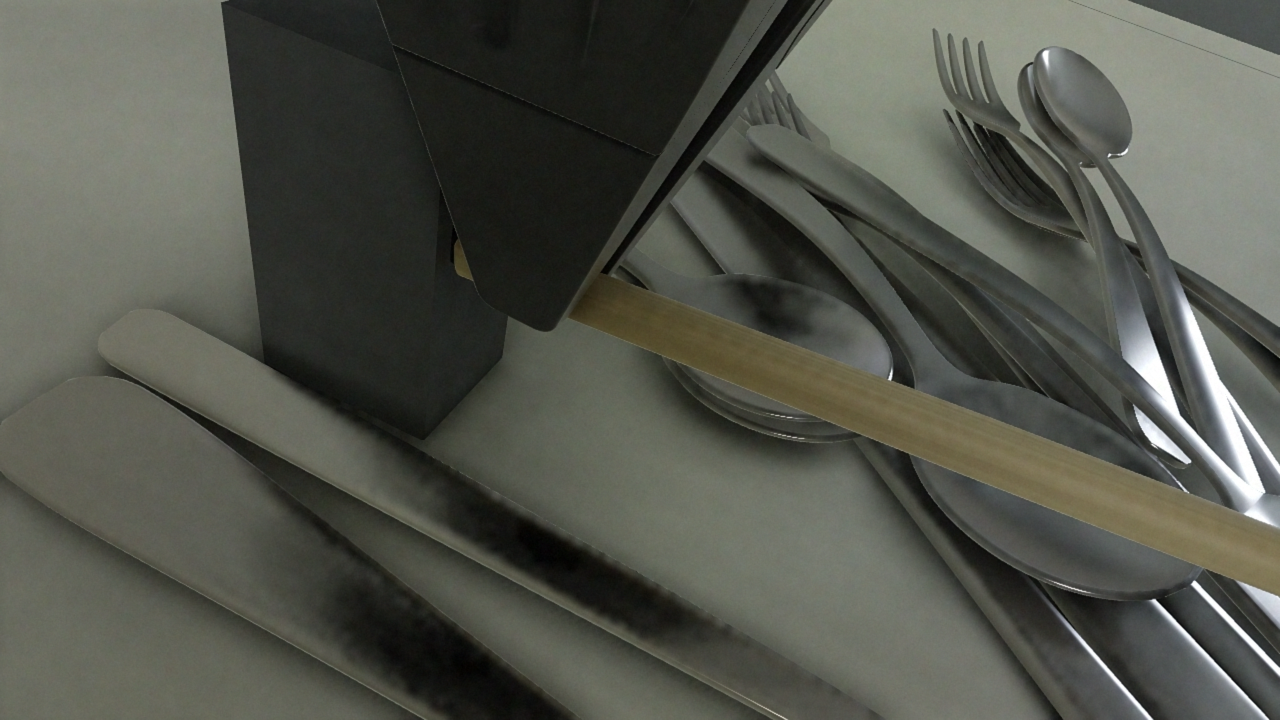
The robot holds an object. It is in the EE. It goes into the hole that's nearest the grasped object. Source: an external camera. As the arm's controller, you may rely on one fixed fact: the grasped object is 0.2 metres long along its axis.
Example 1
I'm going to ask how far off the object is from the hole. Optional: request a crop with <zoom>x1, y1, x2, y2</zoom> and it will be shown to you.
<zoom>360, 160, 530, 330</zoom>
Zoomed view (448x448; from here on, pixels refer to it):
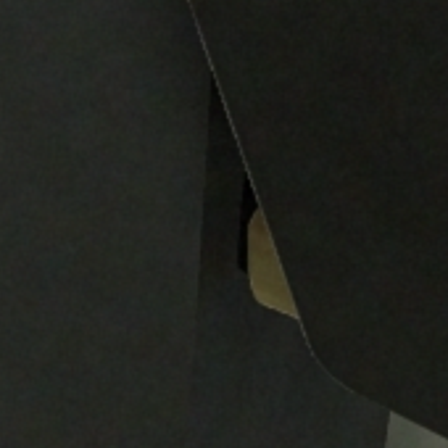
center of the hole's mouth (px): (281, 190)
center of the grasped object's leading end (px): (276, 236)
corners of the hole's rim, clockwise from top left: (244, 156), (328, 95), (315, 221), (234, 286)
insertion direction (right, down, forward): [-0.90, -0.40, 0.16]
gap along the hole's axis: 2.1 mm
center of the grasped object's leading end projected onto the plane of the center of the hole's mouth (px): (239, 220)
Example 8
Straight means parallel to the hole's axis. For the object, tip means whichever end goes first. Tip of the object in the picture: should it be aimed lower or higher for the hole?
higher
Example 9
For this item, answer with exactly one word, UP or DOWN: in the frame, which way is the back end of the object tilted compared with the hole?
UP
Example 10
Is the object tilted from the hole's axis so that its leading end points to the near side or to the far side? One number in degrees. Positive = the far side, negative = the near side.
7
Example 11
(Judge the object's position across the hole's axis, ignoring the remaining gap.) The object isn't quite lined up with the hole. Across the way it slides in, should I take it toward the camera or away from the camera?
away
